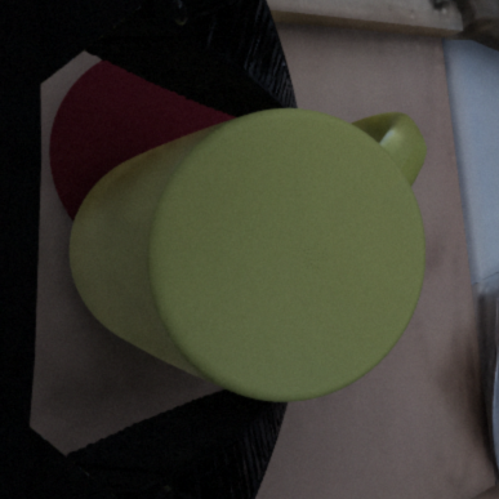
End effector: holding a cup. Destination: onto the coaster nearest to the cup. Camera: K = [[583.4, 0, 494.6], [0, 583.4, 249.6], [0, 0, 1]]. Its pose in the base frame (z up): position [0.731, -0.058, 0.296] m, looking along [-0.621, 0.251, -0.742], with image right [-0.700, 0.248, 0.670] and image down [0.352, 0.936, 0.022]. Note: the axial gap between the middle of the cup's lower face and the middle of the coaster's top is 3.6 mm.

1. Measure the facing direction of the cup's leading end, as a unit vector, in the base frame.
[0.05, -0.02, -1.00]

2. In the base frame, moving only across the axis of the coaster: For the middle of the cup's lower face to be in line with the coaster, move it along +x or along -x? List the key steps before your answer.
Move right ≈ 2.7 mm, along [-0.94, 0.33, 0.00]
Move down in the image ≈ -33.7 mm, along [0.33, 0.94, 0.00]
x: 2.7 × -0.94 + -33.7 × 0.33 = -13.7 mm
Answer: -x

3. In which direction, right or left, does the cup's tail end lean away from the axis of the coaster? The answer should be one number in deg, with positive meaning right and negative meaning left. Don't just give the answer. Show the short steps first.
Leading end at [193, 250]
50 mm back along its center line: [246, 254]
If it were straight, that would be at [237, 254]
The difference has a component of 9.0 px right
At about 3.2 px/mm, that's 9.0 / 3.2 = 2.8 mm
Its tail end leans asin(2.8 / 50) = 3° that way, so its leading end points left
Answer: +3

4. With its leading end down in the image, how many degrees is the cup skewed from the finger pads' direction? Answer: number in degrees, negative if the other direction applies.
0

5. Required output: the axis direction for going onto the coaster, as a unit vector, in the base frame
[0.00, 0.00, -1.00]

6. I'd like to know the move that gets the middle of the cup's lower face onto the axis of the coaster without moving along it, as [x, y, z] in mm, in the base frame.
[-13.8, -30.8, 0.0]

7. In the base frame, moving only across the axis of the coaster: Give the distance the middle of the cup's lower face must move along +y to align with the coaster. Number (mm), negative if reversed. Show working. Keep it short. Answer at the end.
Move right ≈ 2.7 mm, along [-0.94, 0.33, 0.00]
Move down in the image ≈ -33.7 mm, along [0.33, 0.94, 0.00]
y: 2.7 × 0.33 + -33.7 × 0.94 = -30.8 mm
Answer: -30.8

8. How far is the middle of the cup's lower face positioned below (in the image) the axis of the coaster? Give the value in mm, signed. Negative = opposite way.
+33.7

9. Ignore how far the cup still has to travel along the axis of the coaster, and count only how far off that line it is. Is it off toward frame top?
No

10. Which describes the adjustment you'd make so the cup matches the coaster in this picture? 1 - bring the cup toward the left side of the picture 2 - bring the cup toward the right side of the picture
2

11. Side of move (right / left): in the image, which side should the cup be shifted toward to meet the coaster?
Right

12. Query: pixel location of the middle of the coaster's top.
[196, 164]

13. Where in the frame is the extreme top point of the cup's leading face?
[191, 148]

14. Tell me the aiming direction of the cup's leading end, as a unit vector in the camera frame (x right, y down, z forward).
[-0.71, -0.02, 0.70]

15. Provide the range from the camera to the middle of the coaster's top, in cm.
25.8 cm

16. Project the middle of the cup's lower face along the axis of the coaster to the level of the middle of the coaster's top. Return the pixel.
[190, 250]

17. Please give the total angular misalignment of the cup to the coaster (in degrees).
3°
